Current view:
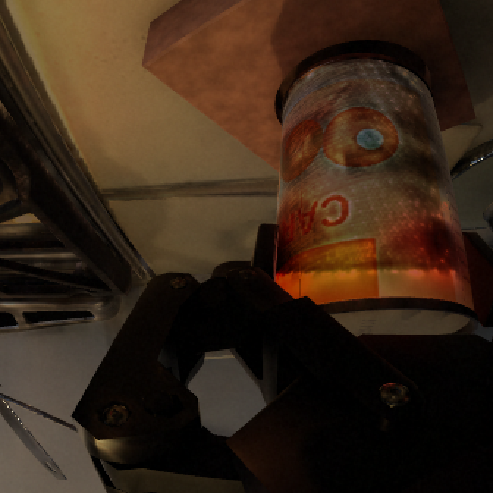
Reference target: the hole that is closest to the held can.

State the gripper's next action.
Swing the held can's rear end 7° to the right and 6° away from the viewer, pivoting on its leading end. Then slide it straight in.
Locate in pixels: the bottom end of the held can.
(358, 112)
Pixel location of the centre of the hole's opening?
(354, 100)
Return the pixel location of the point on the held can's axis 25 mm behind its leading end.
(362, 152)
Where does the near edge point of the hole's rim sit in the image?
(339, 43)
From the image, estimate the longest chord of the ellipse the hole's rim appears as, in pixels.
159
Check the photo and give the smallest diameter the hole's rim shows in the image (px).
104
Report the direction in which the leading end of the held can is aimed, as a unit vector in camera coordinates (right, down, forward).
[0.01, -0.85, 0.52]
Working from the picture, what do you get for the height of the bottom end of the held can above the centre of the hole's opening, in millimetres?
8.1
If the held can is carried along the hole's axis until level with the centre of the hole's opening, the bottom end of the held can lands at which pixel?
(355, 100)
